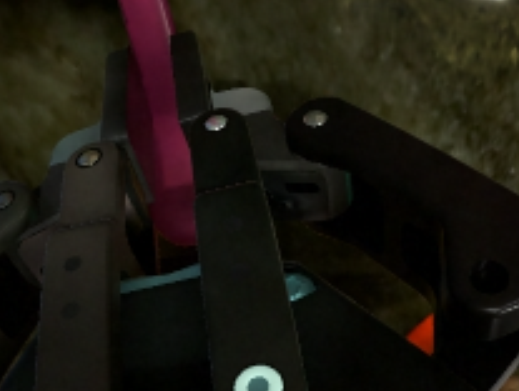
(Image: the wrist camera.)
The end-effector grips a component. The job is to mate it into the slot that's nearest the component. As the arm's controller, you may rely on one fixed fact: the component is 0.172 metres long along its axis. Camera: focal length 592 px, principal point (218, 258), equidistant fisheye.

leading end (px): (195, 244)
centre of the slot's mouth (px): (169, 268)
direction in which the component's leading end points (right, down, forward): [0.16, 0.74, 0.65]
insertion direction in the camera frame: [0.15, 0.75, 0.64]
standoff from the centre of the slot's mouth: 3.6 mm
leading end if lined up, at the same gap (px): (167, 259)
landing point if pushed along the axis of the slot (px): (197, 253)

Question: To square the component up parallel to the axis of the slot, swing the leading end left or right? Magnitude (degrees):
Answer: left, 0.7°

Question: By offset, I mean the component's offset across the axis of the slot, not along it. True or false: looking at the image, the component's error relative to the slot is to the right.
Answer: True

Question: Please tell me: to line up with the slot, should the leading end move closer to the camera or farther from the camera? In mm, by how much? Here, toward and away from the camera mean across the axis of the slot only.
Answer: closer, 4.0 mm

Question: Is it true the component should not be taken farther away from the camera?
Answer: Yes

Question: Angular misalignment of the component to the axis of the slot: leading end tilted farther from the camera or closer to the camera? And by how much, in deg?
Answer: farther, 0.6°
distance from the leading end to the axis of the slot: 10.6 mm
